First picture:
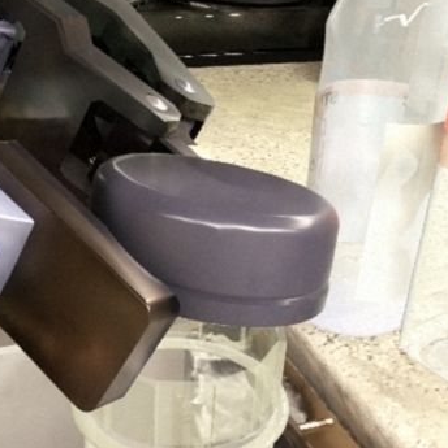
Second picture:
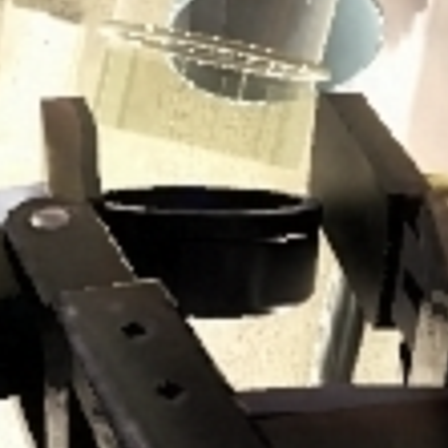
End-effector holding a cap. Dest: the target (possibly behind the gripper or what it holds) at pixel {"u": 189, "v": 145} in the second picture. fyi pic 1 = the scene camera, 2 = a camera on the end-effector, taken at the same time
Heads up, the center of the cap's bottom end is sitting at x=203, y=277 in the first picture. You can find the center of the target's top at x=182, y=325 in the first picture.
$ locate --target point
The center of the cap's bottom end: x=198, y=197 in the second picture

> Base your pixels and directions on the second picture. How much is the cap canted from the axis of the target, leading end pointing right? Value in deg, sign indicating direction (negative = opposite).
-12
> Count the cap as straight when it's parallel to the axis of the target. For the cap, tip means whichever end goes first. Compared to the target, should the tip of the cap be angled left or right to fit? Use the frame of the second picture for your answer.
Right.
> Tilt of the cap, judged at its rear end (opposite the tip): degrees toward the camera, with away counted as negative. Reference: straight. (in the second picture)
-3°
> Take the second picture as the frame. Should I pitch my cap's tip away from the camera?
Yes.
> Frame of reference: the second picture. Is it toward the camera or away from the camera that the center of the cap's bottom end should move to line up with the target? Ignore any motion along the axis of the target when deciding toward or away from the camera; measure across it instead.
Toward
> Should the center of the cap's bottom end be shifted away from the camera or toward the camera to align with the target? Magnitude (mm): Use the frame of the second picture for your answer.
2 mm toward
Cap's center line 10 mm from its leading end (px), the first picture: x=214, y=218
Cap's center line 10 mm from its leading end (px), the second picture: x=198, y=258
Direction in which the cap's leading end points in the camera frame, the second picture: [0.01, -1.00, -0.01]
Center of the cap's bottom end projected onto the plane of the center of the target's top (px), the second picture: x=209, y=150
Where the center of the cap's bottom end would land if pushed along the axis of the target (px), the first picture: x=201, y=318
